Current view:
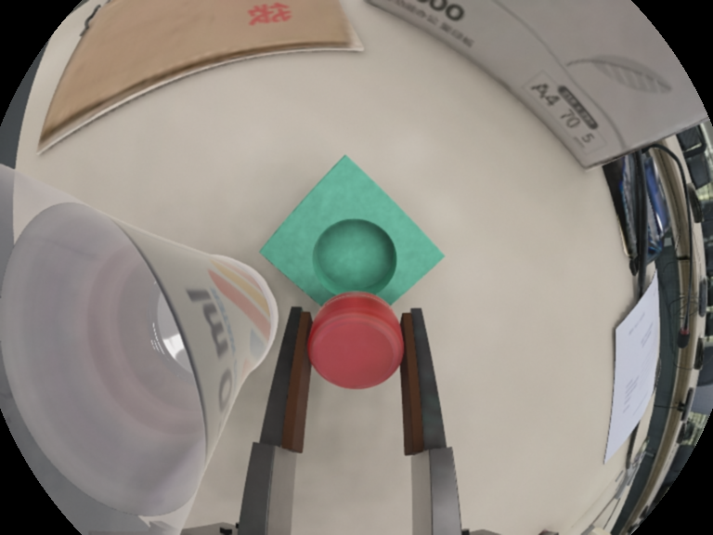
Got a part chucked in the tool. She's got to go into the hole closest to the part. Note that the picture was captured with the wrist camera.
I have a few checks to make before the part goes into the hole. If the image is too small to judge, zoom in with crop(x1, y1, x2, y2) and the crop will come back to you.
crop(220, 140, 510, 430)
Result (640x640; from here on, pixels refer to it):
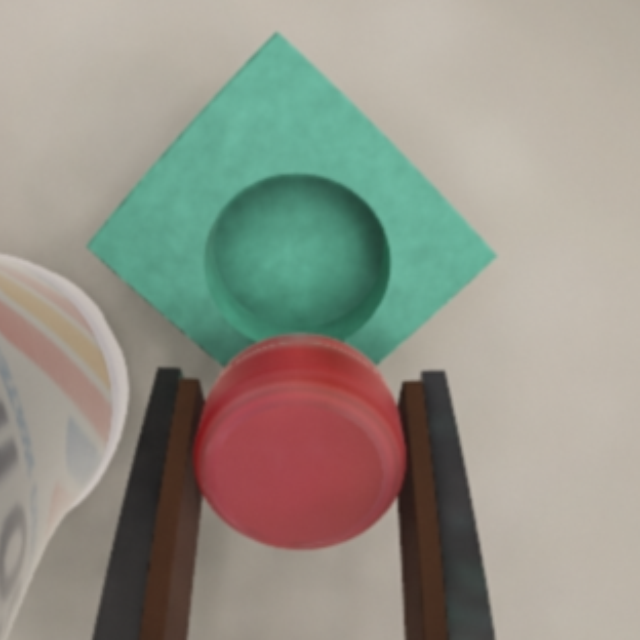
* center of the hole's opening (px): x=296, y=266
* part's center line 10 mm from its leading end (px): x=299, y=449
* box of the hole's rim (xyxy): [204, 173, 390, 351]
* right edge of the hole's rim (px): x=390, y=271
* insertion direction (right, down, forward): [0.02, -0.34, 0.94]
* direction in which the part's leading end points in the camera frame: [0.02, -0.26, 0.97]
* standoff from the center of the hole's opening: 14.2 mm
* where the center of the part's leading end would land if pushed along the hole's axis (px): x=302, y=378
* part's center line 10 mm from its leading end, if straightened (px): x=300, y=454
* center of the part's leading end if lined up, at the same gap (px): x=294, y=295
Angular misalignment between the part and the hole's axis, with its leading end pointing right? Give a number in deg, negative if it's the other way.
+0.4
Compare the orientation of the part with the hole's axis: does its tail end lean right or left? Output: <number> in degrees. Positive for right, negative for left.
-0.4
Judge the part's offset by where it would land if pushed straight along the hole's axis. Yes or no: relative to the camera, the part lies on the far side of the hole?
Yes
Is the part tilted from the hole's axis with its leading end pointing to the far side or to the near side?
far side
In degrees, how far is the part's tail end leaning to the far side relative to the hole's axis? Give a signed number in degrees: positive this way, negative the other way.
-4.8
